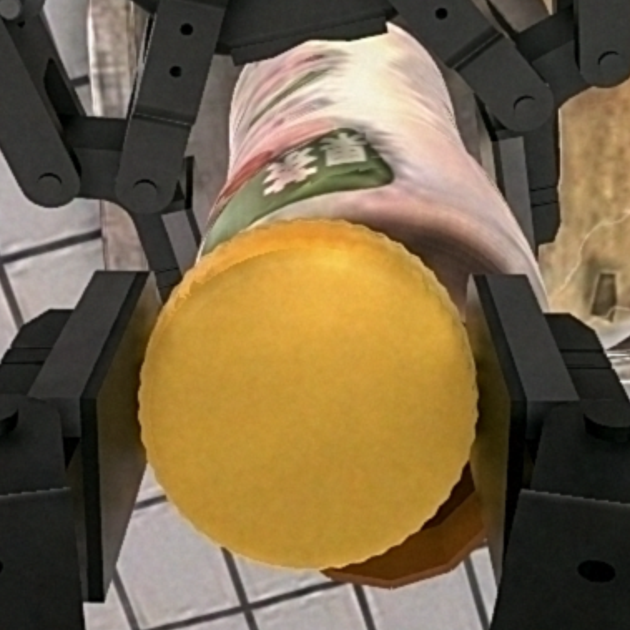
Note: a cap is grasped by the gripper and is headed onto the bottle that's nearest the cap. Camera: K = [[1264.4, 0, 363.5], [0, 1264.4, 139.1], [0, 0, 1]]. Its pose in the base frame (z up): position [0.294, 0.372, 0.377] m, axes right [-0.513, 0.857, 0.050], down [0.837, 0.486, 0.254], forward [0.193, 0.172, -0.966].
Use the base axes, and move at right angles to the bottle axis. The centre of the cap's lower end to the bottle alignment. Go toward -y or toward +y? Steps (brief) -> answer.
Move to the right ≈ 8.8 mm, along [-0.58, 0.82, 0.00]
Move further from the camera ≈ 22.4 mm, along [0.82, 0.58, 0.00]
y: 8.8 × 0.82 + 22.4 × 0.58 = 20.2 mm
Answer: +y
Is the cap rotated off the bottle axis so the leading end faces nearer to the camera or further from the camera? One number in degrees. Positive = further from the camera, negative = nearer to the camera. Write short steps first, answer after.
If it were straight, the cap would be seen about 25° from end-on
It's seen about 16° from end-on
Its back end leans 25 - 16 = 9° nearer to the camera, so its leading end points further from the camera
Answer: 9
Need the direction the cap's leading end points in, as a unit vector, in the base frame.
[0.13, 0.10, -0.99]
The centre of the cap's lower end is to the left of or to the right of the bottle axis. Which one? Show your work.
Leading end at (310, 376), bottle at (387, 480)
Gap along the axis ≈ 12.4 mm
Pushed straight on, it lands at (309, 335)
Its miss has a component of 65.4 px to the left
Scale that way ≈ 7.43 px/mm
Offset = 65.4 / 7.43 = 8.8 mm
Answer: left
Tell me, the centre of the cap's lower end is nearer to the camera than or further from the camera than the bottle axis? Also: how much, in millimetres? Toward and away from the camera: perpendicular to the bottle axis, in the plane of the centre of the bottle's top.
nearer, 22.4 mm
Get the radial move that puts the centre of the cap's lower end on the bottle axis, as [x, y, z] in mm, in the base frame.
[13.2, 20.1, 0.0]
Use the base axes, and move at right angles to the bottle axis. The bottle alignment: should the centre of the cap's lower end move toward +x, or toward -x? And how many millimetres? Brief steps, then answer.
Move to the right ≈ 8.8 mm, along [-0.58, 0.82, 0.00]
Move further from the camera ≈ 22.4 mm, along [0.82, 0.58, 0.00]
x: 8.8 × -0.58 + 22.4 × 0.82 = 13.3 mm
Answer: +x, 13.3 mm
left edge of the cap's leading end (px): (148, 390)
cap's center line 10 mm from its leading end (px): (309, 400)
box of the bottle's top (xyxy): [263, 367, 510, 588]
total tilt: 9°
